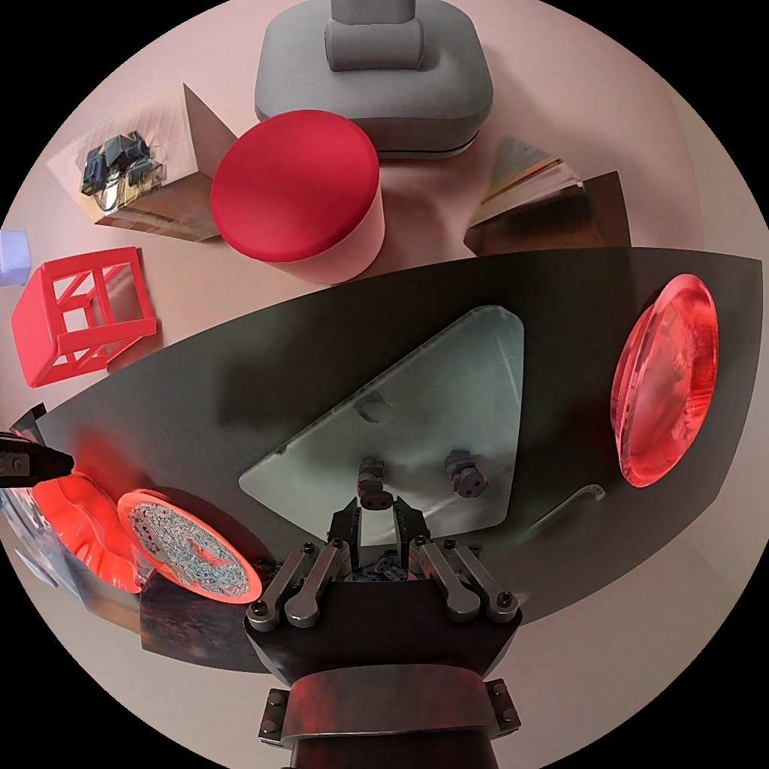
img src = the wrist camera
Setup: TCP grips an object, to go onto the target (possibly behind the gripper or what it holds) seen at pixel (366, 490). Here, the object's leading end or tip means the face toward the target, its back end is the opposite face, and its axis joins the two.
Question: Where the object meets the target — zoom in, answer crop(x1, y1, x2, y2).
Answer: crop(310, 460, 410, 560)
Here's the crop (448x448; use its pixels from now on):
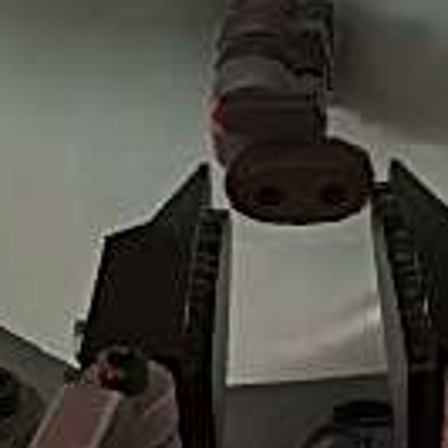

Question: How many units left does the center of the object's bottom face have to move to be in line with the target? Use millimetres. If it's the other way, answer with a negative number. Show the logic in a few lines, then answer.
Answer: Leading end at [299, 165], target at [253, 134]
Gap along the axis ≈ 4.7 mm
Pushed straight on, it lands at [298, 145]
Its miss has a component of 45.1 px right
Scale that way ≈ 6.58 px/mm
Offset = 45.1 / 6.58 = 6.9 mm
Answer: 6.9

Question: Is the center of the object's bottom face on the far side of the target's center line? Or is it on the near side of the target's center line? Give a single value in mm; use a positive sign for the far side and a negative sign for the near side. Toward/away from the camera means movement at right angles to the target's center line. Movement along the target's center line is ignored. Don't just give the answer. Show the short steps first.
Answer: Leading end at [299, 165], target at [253, 134]
Gap along the axis ≈ 4.7 mm
Pushed straight on, it lands at [298, 145]
Its miss has a component of 11.1 px to the far side
Scale that way ≈ 4.93 px/mm
Offset = 11.1 / 4.93 = 2.3 mm
Answer: 2.3

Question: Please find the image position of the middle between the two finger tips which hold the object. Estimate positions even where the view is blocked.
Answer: [299, 175]

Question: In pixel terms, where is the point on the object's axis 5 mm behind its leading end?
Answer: [300, 186]

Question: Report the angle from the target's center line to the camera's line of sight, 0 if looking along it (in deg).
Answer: 40°

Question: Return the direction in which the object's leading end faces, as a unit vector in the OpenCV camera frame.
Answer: [-0.06, -0.31, 0.95]
